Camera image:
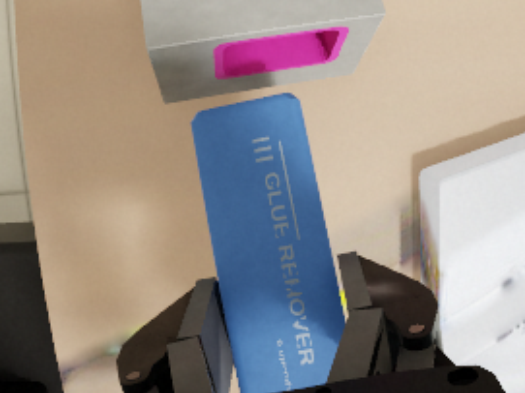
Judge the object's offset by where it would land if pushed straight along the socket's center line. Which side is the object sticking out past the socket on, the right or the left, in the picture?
left

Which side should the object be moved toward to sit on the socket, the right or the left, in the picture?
right

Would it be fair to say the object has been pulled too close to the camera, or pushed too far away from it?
pushed
